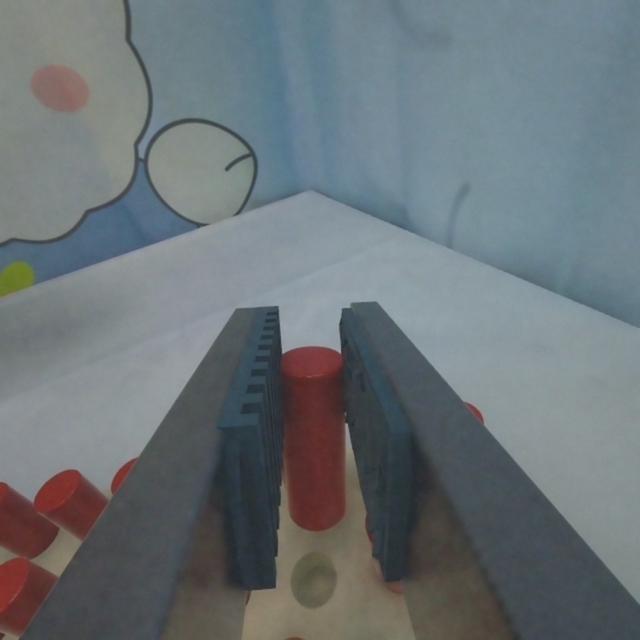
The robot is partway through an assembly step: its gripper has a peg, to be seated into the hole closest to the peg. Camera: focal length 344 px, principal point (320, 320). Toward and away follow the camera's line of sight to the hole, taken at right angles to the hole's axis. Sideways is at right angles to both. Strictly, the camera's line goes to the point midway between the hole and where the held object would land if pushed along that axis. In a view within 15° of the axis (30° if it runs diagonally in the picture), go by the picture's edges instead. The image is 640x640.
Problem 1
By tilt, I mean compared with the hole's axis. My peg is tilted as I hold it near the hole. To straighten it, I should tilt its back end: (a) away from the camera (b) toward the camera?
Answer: b
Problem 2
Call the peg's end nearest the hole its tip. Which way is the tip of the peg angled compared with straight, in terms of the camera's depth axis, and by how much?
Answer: Toward the camera, 11°
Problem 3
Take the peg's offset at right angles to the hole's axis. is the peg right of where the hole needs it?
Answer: yes
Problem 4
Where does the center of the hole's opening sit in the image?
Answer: (313, 578)
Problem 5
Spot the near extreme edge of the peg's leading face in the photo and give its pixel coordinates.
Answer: (332, 529)
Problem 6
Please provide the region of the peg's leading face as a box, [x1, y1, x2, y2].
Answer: [288, 483, 346, 533]
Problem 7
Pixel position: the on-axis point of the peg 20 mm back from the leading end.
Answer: (314, 439)
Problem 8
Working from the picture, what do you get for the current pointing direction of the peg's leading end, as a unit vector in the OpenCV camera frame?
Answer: [0.03, 0.94, 0.33]
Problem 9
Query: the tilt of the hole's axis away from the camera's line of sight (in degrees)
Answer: 20
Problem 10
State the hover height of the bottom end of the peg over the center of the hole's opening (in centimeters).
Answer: 3.62
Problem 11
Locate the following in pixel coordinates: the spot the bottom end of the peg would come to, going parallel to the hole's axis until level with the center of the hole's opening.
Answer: (339, 561)
